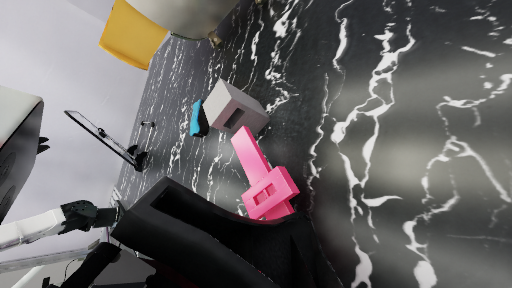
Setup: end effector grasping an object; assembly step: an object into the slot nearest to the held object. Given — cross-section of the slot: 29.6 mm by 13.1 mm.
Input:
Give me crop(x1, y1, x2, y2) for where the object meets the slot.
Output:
crop(180, 80, 290, 190)
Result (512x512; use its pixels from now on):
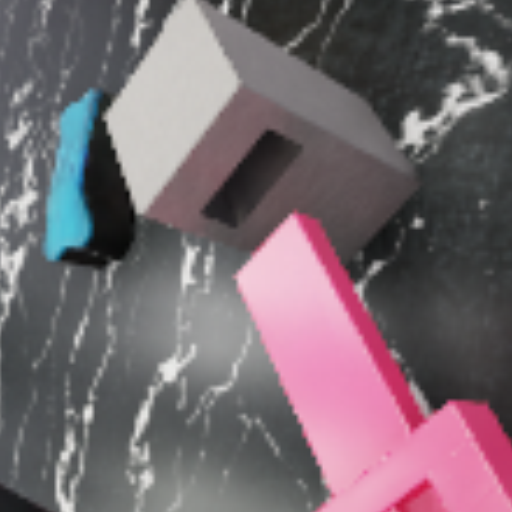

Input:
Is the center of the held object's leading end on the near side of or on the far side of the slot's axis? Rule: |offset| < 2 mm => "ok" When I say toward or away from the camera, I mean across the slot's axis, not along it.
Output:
far side

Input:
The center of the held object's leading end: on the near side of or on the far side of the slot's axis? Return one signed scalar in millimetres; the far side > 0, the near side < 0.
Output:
+9.4

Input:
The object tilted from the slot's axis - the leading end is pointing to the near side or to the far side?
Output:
near side

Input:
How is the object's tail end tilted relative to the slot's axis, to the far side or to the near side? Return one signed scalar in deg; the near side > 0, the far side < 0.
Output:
-5

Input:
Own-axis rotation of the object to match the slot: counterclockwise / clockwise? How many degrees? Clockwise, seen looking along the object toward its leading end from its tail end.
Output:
1° clockwise
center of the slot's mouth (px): [251, 180]
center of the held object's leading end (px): [274, 247]
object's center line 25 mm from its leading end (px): [312, 324]
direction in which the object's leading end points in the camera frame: [-0.41, -0.76, 0.50]
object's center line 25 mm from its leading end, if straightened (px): [310, 319]
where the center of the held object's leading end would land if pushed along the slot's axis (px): [255, 208]
